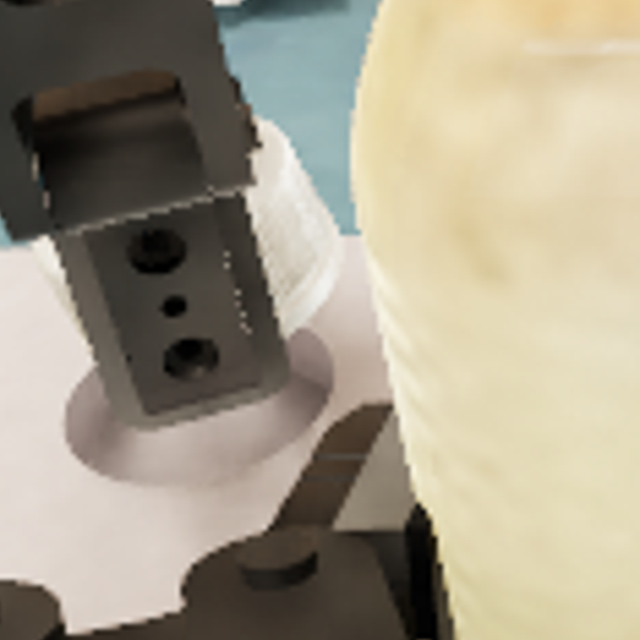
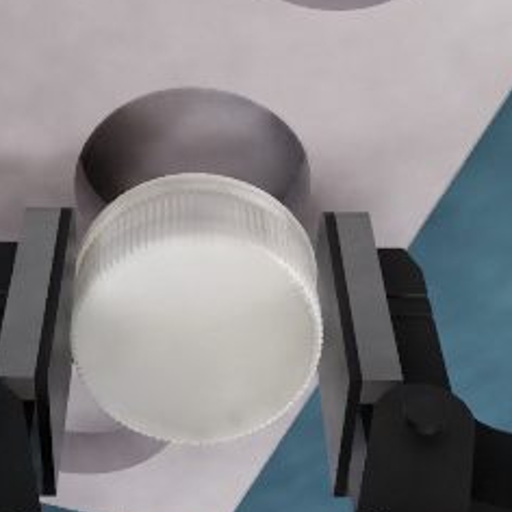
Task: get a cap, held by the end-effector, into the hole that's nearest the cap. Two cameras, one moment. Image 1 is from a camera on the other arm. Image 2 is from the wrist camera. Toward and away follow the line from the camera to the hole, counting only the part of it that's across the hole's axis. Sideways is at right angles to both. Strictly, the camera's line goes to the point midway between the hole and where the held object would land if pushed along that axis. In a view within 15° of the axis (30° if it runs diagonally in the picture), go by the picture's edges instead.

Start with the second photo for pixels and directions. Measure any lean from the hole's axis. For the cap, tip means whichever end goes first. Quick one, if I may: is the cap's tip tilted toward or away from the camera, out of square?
Away

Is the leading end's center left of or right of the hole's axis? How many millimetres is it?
0 mm

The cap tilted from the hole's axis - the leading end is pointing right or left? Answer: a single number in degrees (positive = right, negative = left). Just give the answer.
0

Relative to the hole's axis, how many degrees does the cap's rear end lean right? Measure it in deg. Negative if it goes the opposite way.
0

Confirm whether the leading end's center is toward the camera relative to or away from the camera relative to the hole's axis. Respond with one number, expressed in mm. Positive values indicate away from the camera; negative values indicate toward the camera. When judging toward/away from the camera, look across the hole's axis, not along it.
6

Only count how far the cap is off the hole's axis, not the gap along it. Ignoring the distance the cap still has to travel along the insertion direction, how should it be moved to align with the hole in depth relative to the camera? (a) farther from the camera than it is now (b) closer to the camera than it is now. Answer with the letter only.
b

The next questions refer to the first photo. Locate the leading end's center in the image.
(215, 290)

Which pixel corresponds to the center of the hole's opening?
(200, 394)

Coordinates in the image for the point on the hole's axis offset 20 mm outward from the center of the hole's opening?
(167, 282)

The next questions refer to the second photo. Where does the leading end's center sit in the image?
(195, 282)

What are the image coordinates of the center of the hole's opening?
(193, 187)

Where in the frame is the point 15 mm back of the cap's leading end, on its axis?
(197, 335)

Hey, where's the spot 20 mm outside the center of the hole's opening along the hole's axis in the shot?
(193, 268)

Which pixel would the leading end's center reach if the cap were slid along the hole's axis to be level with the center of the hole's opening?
(195, 215)

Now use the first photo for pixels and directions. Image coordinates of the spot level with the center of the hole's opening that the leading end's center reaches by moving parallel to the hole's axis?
(241, 381)
